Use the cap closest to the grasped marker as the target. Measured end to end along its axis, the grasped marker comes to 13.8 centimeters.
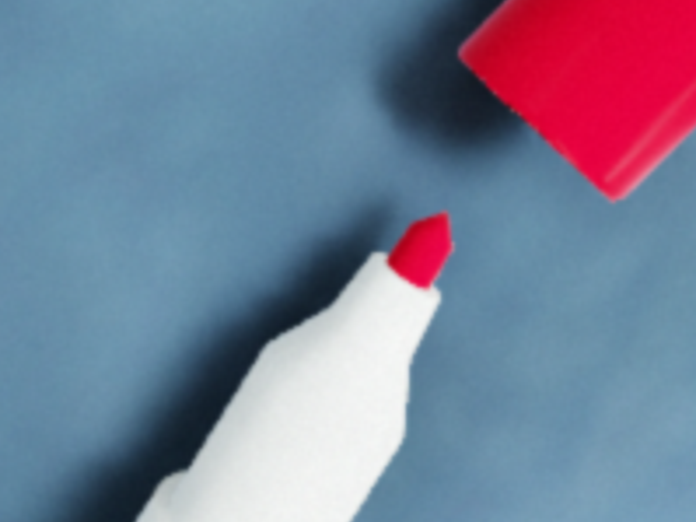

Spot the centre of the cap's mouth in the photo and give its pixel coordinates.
(533, 127)
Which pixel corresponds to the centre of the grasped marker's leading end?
(447, 210)
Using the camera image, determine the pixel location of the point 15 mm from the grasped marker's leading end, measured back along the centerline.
(355, 357)
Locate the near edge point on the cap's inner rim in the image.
(534, 126)
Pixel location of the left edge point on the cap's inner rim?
(467, 65)
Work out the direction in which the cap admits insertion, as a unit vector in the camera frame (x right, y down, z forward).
[0.68, -0.72, -0.13]
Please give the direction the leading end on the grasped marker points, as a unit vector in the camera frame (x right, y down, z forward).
[0.52, -0.85, -0.09]
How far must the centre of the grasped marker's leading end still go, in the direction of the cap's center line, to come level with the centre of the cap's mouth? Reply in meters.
0.0100 m
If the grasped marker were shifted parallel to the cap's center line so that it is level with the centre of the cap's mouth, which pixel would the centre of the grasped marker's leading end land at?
(531, 126)
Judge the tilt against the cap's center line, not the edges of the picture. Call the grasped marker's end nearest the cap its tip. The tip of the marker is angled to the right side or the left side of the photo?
It is angled to the left side.
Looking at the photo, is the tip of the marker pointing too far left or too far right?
It's pointing too far left.
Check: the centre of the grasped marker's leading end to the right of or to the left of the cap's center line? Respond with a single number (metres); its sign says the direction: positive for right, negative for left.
-0.0002
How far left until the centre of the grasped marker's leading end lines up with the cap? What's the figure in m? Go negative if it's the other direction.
-0.0002
